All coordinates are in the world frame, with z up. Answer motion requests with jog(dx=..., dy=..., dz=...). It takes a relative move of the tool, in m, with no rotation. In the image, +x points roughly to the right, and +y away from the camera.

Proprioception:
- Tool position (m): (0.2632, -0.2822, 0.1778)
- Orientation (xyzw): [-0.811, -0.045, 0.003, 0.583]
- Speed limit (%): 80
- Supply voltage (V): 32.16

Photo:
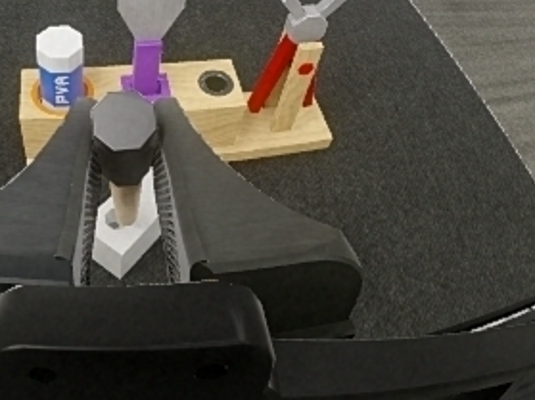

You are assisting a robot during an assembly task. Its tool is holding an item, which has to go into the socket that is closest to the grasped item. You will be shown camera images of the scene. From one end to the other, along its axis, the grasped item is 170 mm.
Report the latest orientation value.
[-0.811, -0.045, 0.003, 0.583]
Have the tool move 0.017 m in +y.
jog(dx=0.0000, dy=0.0170, dz=0.0000)
